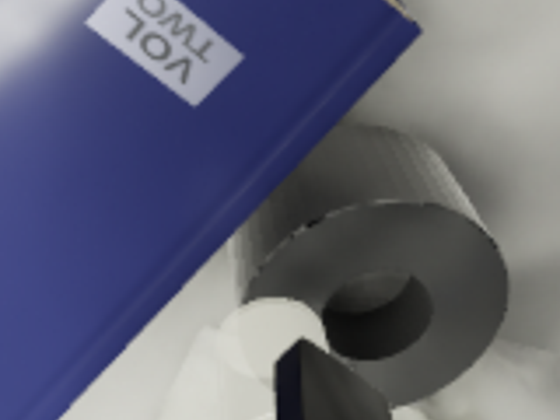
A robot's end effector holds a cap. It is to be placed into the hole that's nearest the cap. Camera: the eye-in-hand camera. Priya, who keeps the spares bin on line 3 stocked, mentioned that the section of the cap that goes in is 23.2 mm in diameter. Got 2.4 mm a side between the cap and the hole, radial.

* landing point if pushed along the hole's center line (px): (261, 285)
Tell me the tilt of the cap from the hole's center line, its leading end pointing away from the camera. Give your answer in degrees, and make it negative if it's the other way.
0
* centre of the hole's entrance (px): (376, 317)
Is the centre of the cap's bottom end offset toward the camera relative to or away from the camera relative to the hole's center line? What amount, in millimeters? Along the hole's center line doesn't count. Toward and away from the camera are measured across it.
toward, 18.7 mm
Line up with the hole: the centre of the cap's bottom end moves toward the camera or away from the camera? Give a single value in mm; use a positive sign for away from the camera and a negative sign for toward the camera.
18.7
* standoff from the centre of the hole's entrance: 16.5 mm
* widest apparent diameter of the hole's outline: 116 px
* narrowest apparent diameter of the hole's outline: 86 px
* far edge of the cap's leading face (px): (281, 375)
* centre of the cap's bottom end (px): (269, 337)
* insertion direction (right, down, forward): [-0.14, -0.44, 0.89]
